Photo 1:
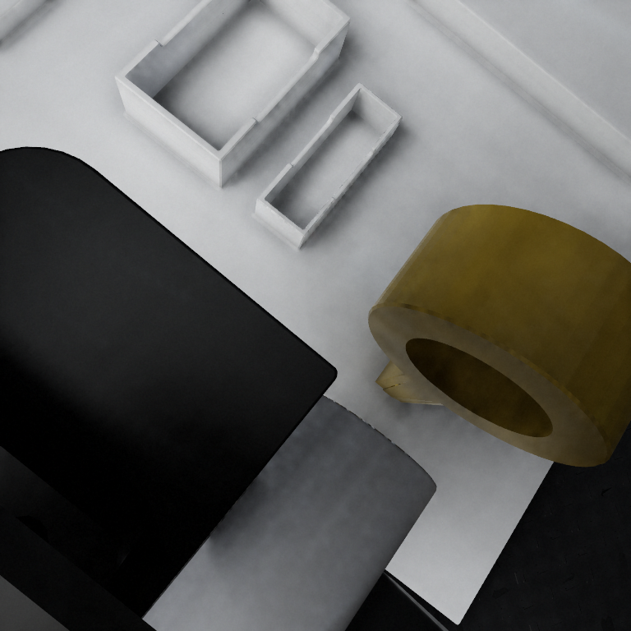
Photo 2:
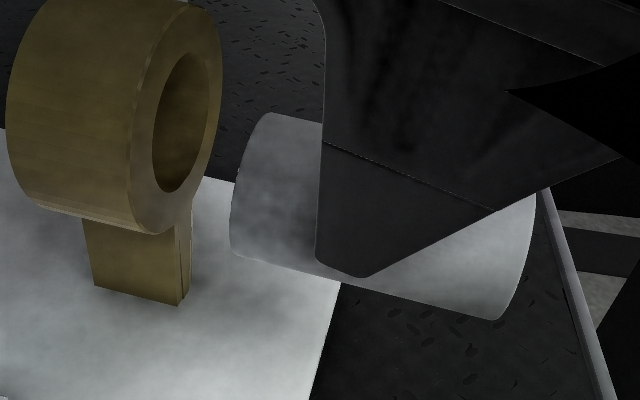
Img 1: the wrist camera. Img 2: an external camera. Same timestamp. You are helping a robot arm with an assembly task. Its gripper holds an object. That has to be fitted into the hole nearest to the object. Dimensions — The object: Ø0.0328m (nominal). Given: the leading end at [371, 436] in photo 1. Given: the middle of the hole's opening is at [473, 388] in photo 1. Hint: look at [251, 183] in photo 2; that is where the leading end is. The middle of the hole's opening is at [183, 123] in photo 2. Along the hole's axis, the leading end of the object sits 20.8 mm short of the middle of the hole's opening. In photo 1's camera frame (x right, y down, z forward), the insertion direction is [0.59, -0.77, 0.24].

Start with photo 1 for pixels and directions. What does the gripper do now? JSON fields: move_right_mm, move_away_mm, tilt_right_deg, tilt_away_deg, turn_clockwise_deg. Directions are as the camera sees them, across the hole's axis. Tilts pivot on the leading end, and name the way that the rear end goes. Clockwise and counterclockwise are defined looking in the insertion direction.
{"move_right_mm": 11.8, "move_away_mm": -1.2, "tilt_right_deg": 1, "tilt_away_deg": 0, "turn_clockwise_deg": 0}
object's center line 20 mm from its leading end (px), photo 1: [314, 517]
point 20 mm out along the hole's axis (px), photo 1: [422, 467]
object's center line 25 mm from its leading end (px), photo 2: [359, 209]
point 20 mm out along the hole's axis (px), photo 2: [263, 141]
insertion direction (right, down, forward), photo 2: [-0.97, -0.22, 0.10]
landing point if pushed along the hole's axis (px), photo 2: [164, 163]
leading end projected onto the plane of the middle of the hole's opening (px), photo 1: [425, 358]
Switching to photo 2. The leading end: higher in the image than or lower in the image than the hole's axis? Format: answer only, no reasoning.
lower
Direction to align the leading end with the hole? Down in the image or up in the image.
up
